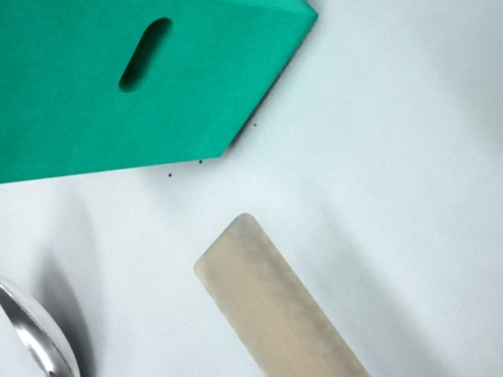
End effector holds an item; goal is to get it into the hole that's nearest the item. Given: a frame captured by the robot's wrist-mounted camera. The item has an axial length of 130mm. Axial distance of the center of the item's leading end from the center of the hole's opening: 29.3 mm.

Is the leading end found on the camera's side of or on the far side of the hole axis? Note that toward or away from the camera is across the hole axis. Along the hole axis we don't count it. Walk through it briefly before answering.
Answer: Leading end at (218, 239), hole at (146, 57)
Gap along the axis ≈ 29.3 mm
Pushed straight in, it lands at (119, 98)
Its miss has a component of 17.9 px away from the camera
Scale that way ≈ 3.91 px/mm
Offset = 17.9 / 3.91 = 4.6 mm
So: far side

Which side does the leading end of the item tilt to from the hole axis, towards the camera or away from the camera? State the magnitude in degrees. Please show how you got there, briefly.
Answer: If it were straight, the item would be seen about 71° from end-on
It's seen about 75° from end-on
Its tail end leans 75 - 71 = 4° away from the camera, so its leading end points towards the camera
So: towards, 4 degrees
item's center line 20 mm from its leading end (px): (301, 358)
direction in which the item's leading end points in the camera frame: [-0.57, -0.77, 0.29]
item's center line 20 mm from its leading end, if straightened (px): (301, 357)
